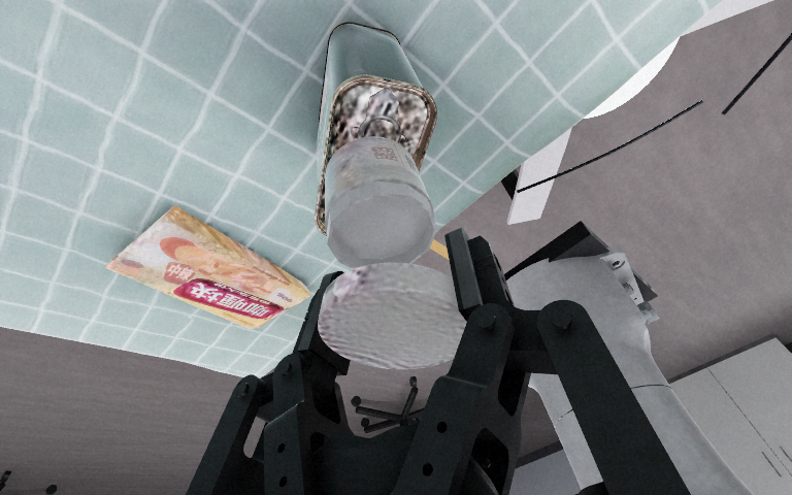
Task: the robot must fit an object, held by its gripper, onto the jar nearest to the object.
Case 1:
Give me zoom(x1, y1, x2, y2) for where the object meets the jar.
zoom(250, 120, 540, 410)
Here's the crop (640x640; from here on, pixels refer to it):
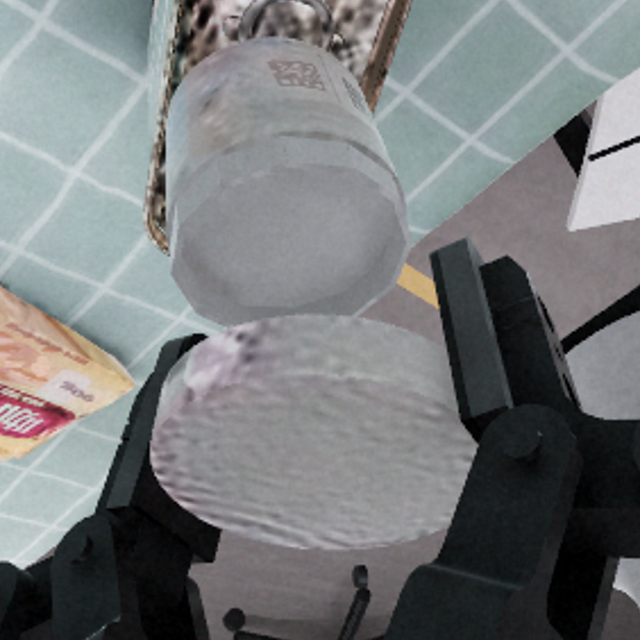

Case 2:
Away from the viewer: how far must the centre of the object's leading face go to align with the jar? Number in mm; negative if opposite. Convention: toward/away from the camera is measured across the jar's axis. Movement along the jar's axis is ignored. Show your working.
Leading end at (324, 418), jar at (293, 258)
Gap along the axis ≈ 39.0 mm
Pushed straight on, it lands at (292, 257)
Its miss has a component of 1.8 px toward the viewer
Scale that way ≈ 3.55 px/mm
Offset = 1.8 / 3.55 = 0.5 mm
Answer: 0.5

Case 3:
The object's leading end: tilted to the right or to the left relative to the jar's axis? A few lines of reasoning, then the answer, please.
Leading end at (324, 418)
10 mm back along its center line: (321, 471)
If it were straight, that would be at (334, 470)
The difference has a component of 12.9 px to the left
At about 6.29 px/mm, that's 12.9 / 6.29 = 2.1 mm
Its back end leans asin(2.1 / 10) = 12° that way, so its leading end points to the right
Answer: Right

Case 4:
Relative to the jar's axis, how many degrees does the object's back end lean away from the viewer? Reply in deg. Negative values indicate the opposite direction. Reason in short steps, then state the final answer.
Leading end at (324, 418)
10 mm back along its center line: (321, 471)
If it were straight, that would be at (334, 470)
The difference has a component of 0.0 px toward the viewer
At about 3.26 px/mm, that's 0.0 / 3.26 = 0.0 mm
Its back end leans asin(0.0 / 10) = 0° that way
Answer: 0

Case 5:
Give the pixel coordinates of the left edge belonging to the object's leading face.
(165, 422)

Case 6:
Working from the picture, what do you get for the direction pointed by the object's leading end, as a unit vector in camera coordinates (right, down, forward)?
[0.04, -0.74, 0.68]
